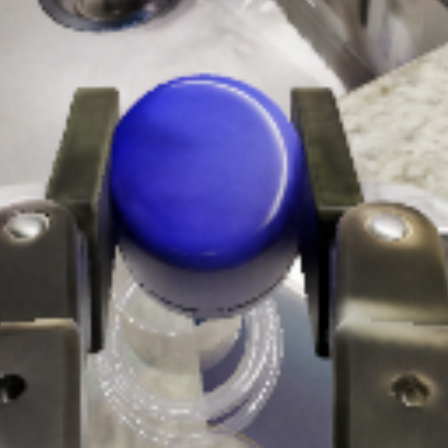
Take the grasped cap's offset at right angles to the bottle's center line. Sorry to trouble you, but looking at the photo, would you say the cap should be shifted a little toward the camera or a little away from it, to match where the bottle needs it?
toward

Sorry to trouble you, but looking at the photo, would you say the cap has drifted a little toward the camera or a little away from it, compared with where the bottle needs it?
away

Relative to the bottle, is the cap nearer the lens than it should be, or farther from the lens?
Farther

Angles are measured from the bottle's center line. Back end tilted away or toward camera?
toward

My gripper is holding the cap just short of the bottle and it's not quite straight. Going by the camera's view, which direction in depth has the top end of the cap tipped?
Toward the camera

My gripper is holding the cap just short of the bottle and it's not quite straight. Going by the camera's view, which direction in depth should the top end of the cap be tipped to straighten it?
Away from the camera

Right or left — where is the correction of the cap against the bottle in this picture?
Left

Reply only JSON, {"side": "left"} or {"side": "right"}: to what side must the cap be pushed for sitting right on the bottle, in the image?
{"side": "left"}

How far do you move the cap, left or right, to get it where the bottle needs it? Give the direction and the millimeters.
6.5 mm left
